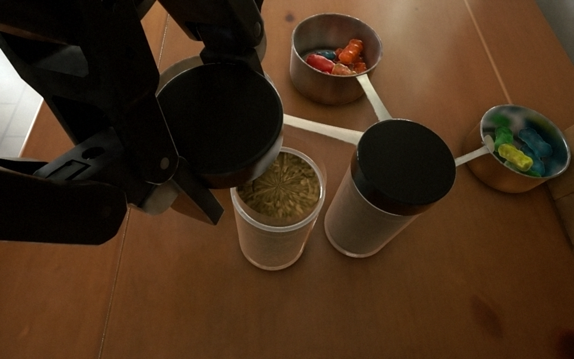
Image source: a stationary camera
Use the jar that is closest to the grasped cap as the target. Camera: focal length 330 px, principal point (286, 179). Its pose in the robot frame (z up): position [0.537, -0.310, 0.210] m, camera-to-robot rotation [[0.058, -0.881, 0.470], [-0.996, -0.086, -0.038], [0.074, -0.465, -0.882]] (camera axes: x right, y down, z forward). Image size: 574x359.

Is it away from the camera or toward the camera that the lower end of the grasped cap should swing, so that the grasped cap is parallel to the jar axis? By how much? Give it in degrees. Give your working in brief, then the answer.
If it were straight, the grasped cap would be seen about 36° from end-on
It's seen about 33° from end-on
Its rear end leans 36 - 33 = 3° toward the camera, so its lower end points away from the camera
=> 3° toward
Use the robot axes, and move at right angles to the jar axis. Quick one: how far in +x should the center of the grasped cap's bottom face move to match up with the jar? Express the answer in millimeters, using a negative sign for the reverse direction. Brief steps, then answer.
Move right ≈ 22.0 mm, along [0.13, -0.99, 0.00]
Move away from the camera ≈ -5.8 mm, along [0.99, 0.13, 0.00]
x: 22.0 × 0.13 + -5.8 × 0.99 = -2.9 mm
=> -2.9
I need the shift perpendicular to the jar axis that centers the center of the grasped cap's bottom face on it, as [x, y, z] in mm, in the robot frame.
[-2.9, -22.6, 0.0]
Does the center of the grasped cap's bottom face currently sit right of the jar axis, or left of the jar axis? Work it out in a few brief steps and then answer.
Lower end at (222, 133), jar at (278, 185)
Gap along the axis ≈ 31.9 mm
Pushed straight on, it lands at (229, 174)
Its miss has a component of 49.0 px left
Scale that way ≈ 2.23 px/mm
Offset = 49.0 / 2.23 = 22.0 mm
=> left
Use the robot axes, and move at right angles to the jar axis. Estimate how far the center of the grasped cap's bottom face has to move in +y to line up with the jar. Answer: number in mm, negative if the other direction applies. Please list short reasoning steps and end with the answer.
Move right ≈ 22.0 mm, along [0.13, -0.99, 0.00]
Move away from the camera ≈ -5.8 mm, along [0.99, 0.13, 0.00]
y: 22.0 × -0.99 + -5.8 × 0.13 = -22.5 mm
=> -22.5
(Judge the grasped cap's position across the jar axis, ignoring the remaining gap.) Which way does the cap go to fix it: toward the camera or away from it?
Toward the camera, 5.8 mm.
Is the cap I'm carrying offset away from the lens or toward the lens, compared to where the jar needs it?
It's offset away from the lens.
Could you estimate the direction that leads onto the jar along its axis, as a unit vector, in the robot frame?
[0.00, 0.00, -1.00]
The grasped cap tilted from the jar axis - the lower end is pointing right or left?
right
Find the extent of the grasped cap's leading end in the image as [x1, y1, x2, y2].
[160, 85, 283, 189]
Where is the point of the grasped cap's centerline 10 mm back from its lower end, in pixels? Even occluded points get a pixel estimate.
(217, 117)
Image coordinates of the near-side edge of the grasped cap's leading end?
(221, 189)
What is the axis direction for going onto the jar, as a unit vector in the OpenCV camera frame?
[-0.07, 0.47, 0.88]
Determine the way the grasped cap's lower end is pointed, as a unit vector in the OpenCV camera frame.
[-0.03, 0.41, 0.91]
